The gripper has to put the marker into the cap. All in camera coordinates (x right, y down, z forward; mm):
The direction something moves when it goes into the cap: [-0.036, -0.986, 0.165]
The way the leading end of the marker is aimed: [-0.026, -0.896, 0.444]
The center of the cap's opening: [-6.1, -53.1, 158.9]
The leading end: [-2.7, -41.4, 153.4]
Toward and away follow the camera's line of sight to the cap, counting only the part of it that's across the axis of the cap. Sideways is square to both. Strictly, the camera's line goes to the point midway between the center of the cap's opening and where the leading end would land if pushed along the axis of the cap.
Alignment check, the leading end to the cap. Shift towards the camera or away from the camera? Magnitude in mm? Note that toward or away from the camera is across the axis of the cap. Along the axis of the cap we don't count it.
away, 4 mm
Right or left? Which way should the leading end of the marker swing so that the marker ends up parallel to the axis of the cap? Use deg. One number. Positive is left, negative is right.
1
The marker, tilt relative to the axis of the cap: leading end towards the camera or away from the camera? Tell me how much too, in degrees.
away, 17°
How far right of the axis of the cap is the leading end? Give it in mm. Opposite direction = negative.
3
